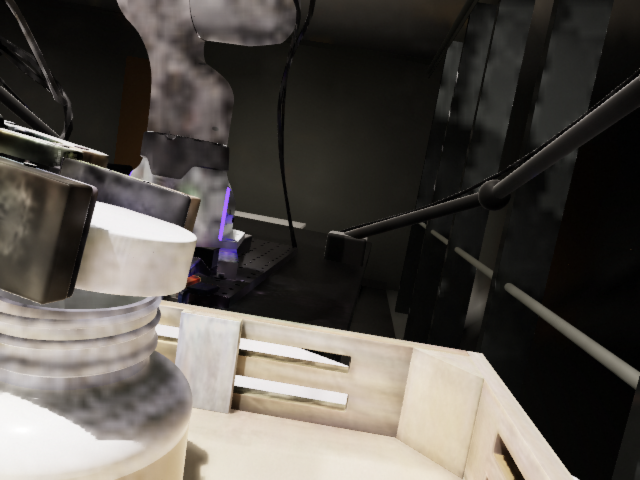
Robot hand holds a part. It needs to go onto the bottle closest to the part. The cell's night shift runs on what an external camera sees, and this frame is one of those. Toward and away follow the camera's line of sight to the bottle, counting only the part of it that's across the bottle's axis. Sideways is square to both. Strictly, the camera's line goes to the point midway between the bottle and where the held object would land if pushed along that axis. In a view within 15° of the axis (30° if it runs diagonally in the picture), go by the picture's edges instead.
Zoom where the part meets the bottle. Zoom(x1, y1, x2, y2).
zoom(0, 170, 280, 450)
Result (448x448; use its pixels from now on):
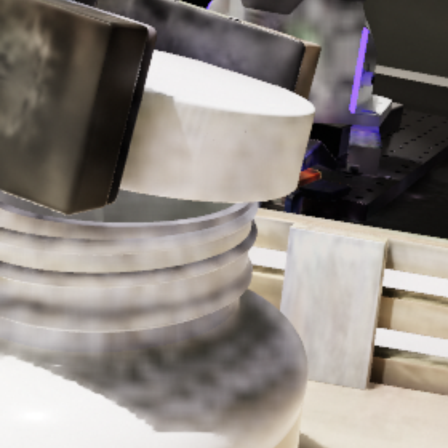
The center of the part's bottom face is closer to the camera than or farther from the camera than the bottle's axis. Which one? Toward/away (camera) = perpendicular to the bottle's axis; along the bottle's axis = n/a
Closer
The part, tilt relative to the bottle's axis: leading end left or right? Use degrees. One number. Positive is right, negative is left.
-8
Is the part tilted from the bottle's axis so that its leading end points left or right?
Left
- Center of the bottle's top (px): [126, 187]
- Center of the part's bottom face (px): [150, 153]
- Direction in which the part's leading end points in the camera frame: [-0.28, 0.96, 0.08]
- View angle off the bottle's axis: 74°
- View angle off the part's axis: 76°
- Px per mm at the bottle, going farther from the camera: 2.0
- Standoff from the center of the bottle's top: 5.6 mm
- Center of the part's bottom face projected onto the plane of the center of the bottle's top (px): [147, 192]
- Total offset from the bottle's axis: 3.6 mm
